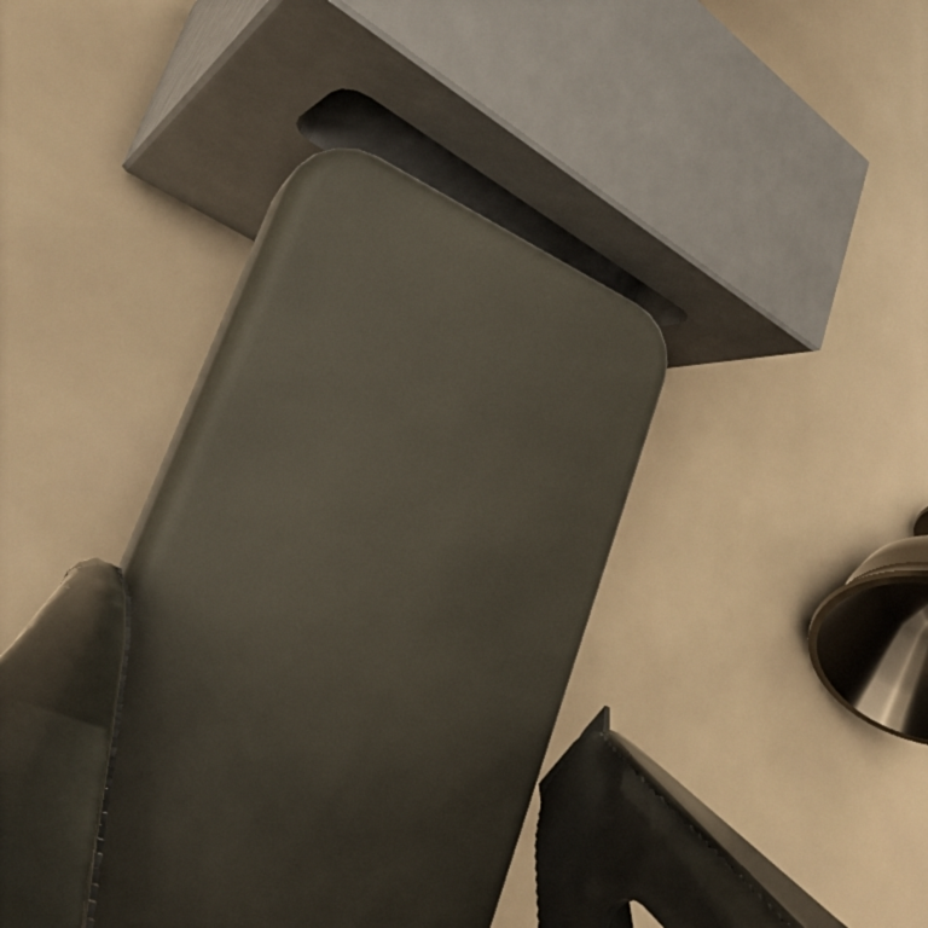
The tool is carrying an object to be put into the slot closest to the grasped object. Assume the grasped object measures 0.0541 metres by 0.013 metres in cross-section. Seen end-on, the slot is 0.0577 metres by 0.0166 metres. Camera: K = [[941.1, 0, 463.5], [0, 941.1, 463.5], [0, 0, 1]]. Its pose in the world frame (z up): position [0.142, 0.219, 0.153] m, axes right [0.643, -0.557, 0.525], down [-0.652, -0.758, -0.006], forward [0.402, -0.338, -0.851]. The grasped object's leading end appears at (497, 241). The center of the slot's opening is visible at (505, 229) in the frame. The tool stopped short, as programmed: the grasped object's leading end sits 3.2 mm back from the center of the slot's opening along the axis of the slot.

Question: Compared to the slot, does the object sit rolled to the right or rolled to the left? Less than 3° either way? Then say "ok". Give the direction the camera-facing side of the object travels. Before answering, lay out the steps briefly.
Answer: Across its leading end, its midline runs from (329, 147) to (642, 322)
Matched to the slot, that would run from (339, 139) to (626, 326)
So it's rolled about 8° to the left
Final answer: Left

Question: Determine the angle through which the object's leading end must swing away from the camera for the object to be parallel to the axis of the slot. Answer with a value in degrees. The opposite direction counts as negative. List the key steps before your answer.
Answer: If it were straight, the object would be seen about 65° from end-on
It's seen about 66° from end-on
Its back end leans 66 - 65 = 1° further from the camera, so its leading end points nearer to the camera
Final answer: 1

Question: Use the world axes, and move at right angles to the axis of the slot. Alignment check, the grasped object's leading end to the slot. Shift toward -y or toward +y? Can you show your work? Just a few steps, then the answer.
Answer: Move to the right ≈ 0.4 mm, along [0.41, -0.79, 0.46]
Move further from the camera ≈ 2.6 mm, along [0.21, -0.41, -0.89]
y: 0.4 × -0.79 + 2.6 × -0.41 = -1.4 mm
Final answer: -y

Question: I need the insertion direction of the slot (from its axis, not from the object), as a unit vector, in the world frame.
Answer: [0.89, 0.46, 0.00]

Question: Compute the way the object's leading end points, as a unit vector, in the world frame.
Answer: [0.89, 0.46, 0.02]

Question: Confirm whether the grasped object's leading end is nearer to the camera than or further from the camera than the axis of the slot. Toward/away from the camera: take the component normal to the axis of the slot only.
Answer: Nearer

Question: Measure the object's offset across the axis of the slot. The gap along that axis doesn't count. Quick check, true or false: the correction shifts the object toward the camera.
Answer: False

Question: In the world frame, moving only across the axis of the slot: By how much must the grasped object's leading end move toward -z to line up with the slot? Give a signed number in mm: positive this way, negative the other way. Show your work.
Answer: Move to the right ≈ 0.4 mm, along [0.41, -0.79, 0.46]
Move further from the camera ≈ 2.6 mm, along [0.21, -0.41, -0.89]
z: 0.4 × 0.46 + 2.6 × -0.89 = -2.1 mm
Final answer: 2.1
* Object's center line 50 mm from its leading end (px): (360, 619)
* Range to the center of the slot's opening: 12.6 cm
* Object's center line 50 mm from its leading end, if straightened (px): (366, 621)
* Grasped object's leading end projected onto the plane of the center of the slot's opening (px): (505, 219)
